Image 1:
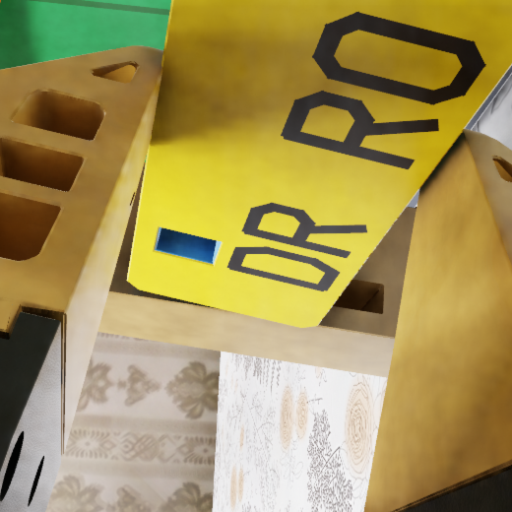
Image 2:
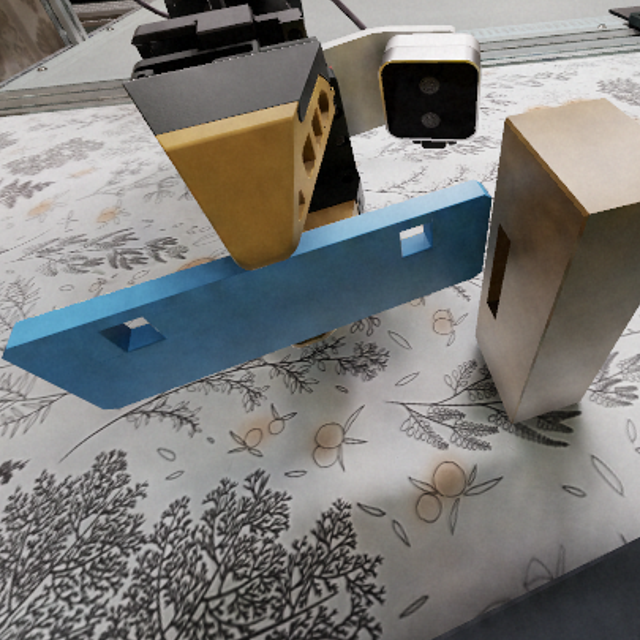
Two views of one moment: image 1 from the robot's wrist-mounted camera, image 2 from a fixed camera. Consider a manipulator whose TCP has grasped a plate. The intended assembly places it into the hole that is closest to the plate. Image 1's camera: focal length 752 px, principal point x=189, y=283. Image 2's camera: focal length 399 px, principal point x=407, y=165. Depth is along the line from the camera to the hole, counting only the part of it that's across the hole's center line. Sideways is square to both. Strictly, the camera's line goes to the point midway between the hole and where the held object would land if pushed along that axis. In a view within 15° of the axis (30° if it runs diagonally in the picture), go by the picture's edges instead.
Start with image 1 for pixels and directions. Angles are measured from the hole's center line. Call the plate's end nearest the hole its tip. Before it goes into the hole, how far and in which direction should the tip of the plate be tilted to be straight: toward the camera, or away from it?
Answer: 5° away from the camera
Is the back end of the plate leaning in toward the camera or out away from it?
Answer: away
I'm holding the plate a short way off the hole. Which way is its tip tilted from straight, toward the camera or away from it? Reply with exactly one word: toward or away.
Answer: toward
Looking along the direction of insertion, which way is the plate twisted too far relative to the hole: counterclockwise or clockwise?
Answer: clockwise
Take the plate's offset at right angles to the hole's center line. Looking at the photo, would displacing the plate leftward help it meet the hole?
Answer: No
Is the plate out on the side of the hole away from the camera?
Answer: No
